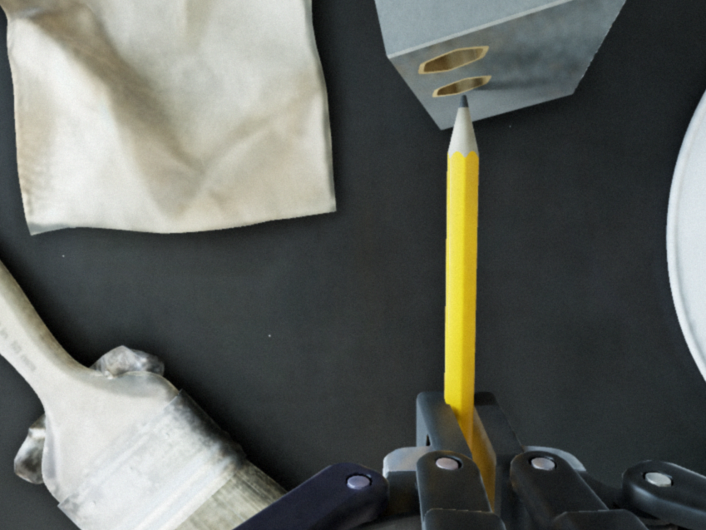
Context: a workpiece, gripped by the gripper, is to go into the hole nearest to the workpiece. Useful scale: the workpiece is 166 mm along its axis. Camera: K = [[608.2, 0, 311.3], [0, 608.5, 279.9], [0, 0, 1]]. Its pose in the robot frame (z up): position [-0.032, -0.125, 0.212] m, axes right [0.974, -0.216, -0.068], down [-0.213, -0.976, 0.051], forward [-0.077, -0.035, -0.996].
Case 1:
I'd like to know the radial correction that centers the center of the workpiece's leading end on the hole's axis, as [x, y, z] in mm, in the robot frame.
[-0.2, 0.0, -0.1]
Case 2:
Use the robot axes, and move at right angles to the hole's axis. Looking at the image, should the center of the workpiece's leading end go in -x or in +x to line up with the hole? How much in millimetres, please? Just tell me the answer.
0.2 mm -x
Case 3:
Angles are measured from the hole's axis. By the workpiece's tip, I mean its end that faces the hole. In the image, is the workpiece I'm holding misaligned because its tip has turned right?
Yes
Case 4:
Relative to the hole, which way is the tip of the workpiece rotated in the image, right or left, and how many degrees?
Right, 13 degrees
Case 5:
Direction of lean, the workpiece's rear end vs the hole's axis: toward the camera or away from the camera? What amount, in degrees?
3 deg away
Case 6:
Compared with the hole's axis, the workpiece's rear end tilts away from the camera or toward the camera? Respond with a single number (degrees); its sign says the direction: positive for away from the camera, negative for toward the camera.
3
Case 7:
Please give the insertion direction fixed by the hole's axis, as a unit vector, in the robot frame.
[0.00, 1.00, 0.00]
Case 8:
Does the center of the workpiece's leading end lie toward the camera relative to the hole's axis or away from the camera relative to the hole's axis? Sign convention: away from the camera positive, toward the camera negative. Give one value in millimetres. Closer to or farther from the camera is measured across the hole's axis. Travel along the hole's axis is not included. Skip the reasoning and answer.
0.0
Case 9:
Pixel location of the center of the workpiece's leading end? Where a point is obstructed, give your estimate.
(463, 95)
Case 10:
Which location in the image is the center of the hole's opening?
(461, 86)
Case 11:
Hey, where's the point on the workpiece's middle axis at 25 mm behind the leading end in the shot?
(462, 199)
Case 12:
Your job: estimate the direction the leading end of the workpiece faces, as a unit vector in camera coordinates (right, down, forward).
[-0.02, -0.99, -0.15]
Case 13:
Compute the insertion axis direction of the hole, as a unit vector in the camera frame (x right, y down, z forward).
[-0.22, -0.98, -0.04]
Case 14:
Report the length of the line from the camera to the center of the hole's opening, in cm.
15.8 cm
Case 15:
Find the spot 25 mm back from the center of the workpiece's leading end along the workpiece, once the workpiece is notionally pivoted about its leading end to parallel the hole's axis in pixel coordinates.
(485, 197)
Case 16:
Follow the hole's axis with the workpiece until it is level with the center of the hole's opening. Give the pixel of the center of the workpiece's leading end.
(462, 86)
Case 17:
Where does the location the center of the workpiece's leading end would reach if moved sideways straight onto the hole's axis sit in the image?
(463, 95)
